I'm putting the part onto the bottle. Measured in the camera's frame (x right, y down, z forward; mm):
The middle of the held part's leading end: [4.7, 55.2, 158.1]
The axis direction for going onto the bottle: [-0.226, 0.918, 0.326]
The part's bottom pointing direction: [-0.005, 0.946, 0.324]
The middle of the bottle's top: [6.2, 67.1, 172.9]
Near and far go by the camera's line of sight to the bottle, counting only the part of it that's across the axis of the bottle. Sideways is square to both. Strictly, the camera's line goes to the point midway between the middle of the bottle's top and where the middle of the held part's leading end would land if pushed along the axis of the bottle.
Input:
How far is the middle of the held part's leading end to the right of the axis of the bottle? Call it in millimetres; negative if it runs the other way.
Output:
-2.8
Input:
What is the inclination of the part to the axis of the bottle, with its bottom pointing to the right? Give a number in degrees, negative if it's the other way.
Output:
+13
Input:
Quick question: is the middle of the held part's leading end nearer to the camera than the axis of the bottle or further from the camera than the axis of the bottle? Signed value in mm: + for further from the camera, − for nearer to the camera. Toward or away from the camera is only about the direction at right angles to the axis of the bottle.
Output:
-10.8
